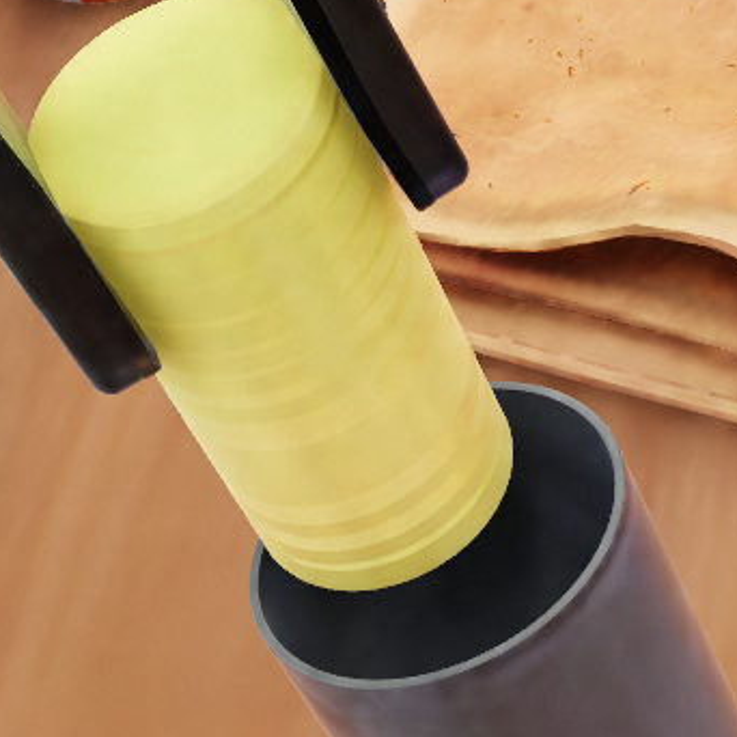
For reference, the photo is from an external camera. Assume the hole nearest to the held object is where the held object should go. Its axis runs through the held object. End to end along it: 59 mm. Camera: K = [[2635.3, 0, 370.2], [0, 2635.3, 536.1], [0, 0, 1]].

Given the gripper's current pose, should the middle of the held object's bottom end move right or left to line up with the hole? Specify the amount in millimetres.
2 mm right

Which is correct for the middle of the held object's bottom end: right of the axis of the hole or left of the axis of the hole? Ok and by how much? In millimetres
2 mm left

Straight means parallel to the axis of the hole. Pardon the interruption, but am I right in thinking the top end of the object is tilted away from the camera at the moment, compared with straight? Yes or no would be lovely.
No

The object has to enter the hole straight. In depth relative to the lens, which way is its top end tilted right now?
Toward the lens

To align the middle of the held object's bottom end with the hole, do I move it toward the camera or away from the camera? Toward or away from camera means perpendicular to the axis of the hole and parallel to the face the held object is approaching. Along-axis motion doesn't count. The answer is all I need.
toward

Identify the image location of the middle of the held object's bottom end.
(383, 479)

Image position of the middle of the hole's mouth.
(432, 528)

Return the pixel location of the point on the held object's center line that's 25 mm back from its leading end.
(302, 335)

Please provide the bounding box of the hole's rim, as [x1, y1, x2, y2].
[257, 390, 613, 679]

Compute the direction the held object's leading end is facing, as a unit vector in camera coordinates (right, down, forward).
[0.33, 0.57, 0.75]

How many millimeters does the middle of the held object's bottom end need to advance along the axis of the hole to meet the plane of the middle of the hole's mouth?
5 mm

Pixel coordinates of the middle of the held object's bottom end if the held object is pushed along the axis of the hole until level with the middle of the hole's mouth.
(400, 508)

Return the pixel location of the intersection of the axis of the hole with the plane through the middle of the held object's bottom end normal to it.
(416, 499)
